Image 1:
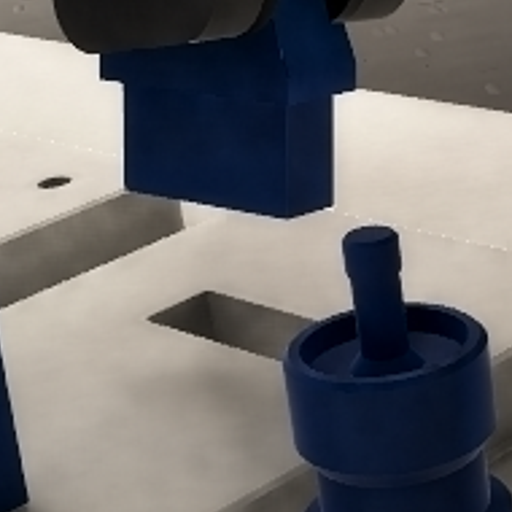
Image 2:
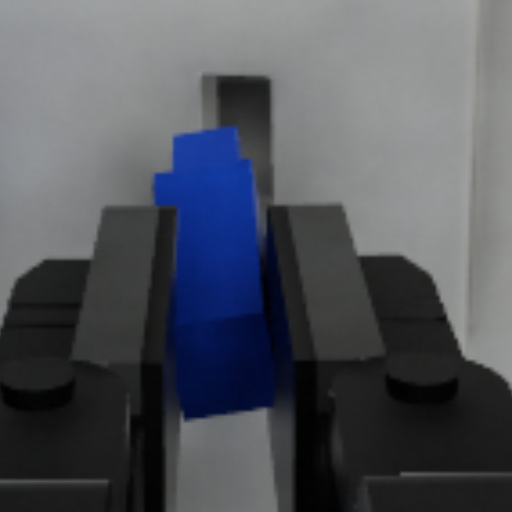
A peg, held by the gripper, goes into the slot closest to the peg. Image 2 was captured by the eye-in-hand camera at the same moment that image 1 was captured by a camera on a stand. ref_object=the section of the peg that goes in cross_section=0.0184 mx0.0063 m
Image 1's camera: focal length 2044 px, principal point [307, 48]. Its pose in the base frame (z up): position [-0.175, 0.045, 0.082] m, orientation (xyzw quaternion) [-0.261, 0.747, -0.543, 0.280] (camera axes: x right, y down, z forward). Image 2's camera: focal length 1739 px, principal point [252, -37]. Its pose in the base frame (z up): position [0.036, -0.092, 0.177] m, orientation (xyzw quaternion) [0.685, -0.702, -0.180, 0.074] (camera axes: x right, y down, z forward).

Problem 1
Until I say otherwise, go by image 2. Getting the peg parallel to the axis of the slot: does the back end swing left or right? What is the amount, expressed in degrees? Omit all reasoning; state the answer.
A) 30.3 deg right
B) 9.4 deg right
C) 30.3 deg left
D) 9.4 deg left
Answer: D

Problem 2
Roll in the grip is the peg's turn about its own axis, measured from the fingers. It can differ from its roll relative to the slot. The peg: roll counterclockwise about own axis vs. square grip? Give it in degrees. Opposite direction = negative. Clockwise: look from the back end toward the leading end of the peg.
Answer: 9.6

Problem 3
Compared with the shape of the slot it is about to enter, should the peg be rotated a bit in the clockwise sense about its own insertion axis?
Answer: Yes
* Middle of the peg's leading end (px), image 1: [227, 198]
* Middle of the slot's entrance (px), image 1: [247, 324]
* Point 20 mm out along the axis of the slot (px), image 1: [213, 105]
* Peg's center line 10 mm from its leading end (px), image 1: [225, 82]
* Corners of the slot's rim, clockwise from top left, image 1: [143, 318], [207, 289], [355, 330], [291, 363]
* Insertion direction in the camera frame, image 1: [0.13, 0.96, 0.25]
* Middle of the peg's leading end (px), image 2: [220, 211]
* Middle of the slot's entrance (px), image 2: [237, 159]
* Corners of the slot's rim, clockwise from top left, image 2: [199, 74], [271, 78], [273, 242], [204, 238]
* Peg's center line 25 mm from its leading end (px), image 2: [223, 355]
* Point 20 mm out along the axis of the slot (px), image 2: [205, 255]
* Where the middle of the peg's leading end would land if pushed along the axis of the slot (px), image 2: [238, 158]
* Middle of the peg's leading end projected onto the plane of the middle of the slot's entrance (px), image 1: [246, 323]

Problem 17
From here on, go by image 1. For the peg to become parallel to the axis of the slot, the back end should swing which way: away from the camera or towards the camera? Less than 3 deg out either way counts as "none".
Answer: Towards

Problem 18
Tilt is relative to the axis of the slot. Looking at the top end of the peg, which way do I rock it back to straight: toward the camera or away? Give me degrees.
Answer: Toward the camera, 5.5°
